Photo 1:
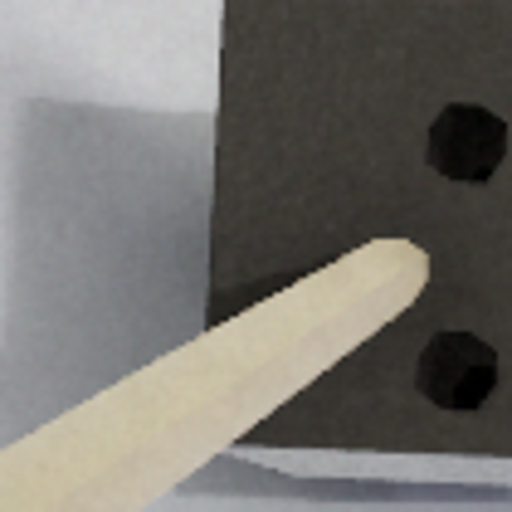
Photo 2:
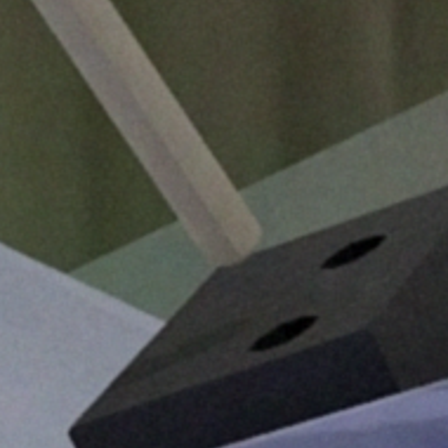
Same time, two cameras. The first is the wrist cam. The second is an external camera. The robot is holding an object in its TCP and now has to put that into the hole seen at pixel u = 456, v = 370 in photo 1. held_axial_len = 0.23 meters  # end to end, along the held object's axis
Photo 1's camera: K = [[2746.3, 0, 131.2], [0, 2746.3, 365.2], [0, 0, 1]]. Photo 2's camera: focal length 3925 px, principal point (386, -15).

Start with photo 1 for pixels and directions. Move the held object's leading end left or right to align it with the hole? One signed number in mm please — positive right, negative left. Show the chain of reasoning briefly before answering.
Leading end at (395, 269), hole at (456, 370)
Gap along the axis ≈ 7.3 mm
Pushed straight in, it lands at (404, 279)
Its miss has a component of 51.0 px left
Scale that way ≈ 11.15 px/mm
Offset = 51.0 / 11.15 = 4.6 mm
=> 4.6

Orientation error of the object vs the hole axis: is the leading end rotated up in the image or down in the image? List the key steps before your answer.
Leading end at (395, 269)
50 mm back along its center line: (299, 332)
If it were straight, that would be at (319, 184)
The difference has a component of 146.1 px down in the image
At about 14.2 px/mm, that's 146.1 / 14.2 = 10.3 mm
Its back end leans asin(10.3 / 50) = 12° that way, so its leading end points up in the image
=> up

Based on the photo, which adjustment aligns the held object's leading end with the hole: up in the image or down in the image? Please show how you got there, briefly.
Leading end at (395, 269), hole at (456, 370)
Gap along the axis ≈ 7.3 mm
Pushed straight in, it lands at (404, 279)
Its miss has a component of 92.1 px up in the image
Scale that way ≈ 11.07 px/mm
Offset = 92.1 / 11.07 = 8.3 mm
=> down

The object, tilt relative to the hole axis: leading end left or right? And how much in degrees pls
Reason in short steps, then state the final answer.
Leading end at (395, 269)
50 mm back along its center line: (299, 332)
If it were straight, that would be at (319, 184)
The difference has a component of 22.7 px left
At about 14.2 px/mm, that's 22.7 / 14.2 = 1.6 mm
Its back end leans asin(1.6 / 50) = 2° that way, so its leading end points right
=> right, 2 degrees
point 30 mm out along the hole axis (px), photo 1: (424, 338)
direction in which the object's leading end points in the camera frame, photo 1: [0.23, -0.12, 0.97]
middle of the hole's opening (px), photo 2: (283, 333)
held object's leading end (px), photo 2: (239, 252)
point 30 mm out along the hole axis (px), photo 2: (151, 66)
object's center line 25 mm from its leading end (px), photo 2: (109, 58)
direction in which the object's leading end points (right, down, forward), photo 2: [0.50, 0.79, 0.35]
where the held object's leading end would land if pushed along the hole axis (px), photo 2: (270, 314)
